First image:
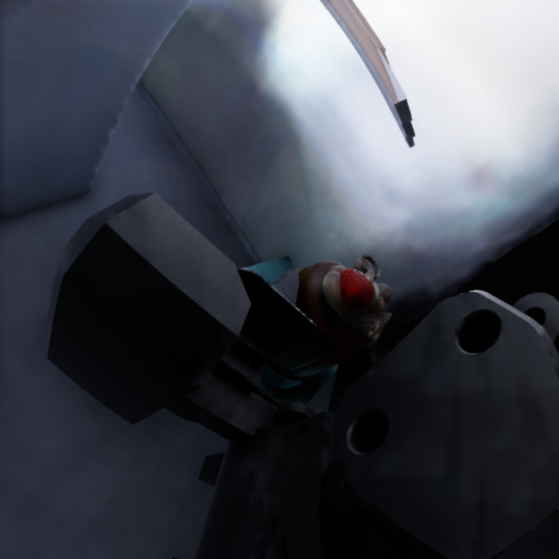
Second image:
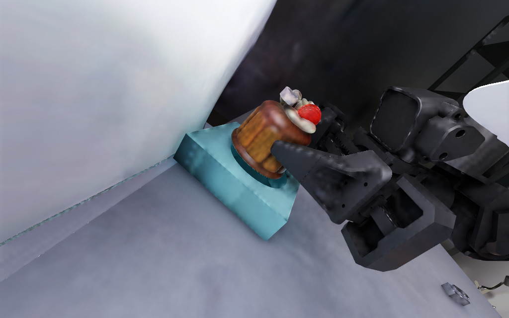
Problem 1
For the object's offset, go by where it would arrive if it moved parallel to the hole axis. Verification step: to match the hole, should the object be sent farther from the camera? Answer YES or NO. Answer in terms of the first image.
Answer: NO
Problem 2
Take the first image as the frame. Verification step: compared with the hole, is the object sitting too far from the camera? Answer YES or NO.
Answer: YES
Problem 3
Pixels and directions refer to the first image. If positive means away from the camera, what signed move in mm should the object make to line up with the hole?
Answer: -7.0 mm
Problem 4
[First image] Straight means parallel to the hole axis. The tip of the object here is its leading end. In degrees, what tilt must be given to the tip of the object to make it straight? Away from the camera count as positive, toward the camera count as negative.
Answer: -5°
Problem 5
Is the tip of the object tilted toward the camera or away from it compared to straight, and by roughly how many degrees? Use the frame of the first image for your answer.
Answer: Away from the camera, 5°
